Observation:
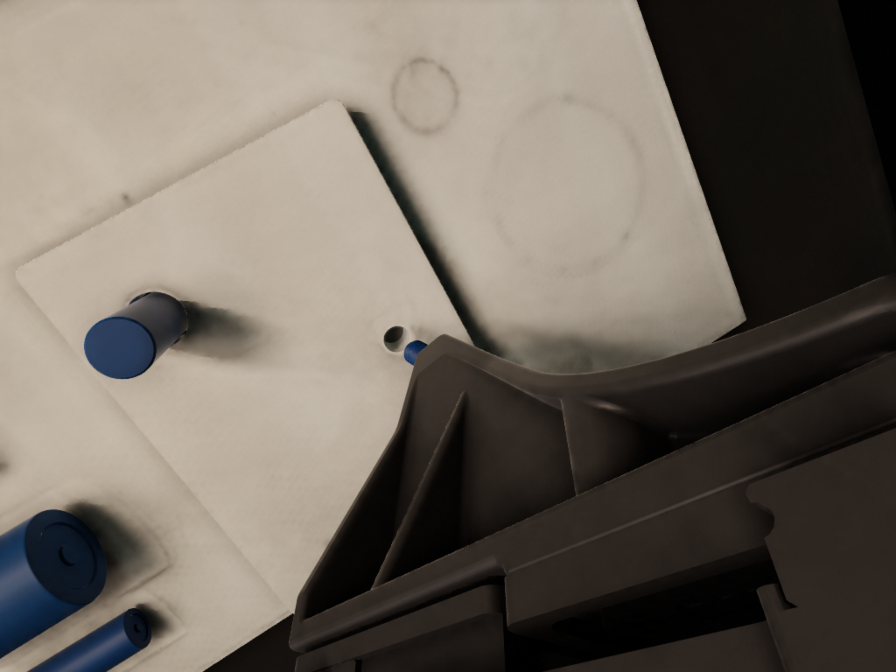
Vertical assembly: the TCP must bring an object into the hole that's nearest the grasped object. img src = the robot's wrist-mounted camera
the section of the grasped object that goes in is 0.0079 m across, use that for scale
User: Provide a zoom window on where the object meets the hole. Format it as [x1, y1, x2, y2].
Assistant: [350, 290, 450, 390]
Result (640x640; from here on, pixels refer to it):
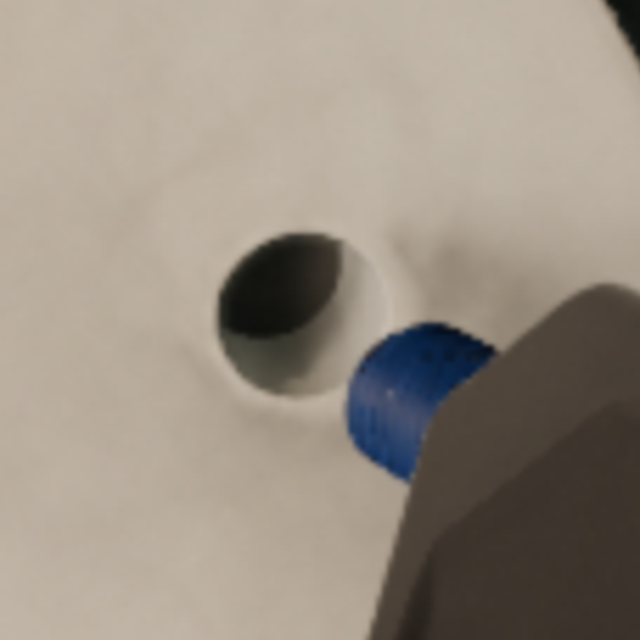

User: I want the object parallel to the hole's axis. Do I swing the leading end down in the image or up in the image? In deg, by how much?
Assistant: Can't tell exactly from this view: somewhere between 15 degrees up and 17 degrees down. I'd look again from closer, or from another side.

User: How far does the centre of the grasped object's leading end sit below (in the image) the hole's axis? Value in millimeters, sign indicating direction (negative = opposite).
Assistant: 1.2

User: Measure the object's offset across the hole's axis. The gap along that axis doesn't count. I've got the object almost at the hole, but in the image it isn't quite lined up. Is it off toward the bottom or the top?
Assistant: bottom

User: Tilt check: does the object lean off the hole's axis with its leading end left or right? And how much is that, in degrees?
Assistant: Hard to tell from this view: somewhere between 37 degrees left and 6 degrees left. A closer look or another angle would help.
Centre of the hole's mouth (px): (303, 316)
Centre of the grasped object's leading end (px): (417, 396)
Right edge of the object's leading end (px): (491, 387)
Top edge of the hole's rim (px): (301, 234)
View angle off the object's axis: 27 degrees
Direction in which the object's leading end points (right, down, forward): [-0.45, -0.20, 0.87]
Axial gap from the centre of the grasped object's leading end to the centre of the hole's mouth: 13.4 mm
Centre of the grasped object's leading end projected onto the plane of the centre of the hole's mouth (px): (368, 334)
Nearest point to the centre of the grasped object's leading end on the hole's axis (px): (347, 377)
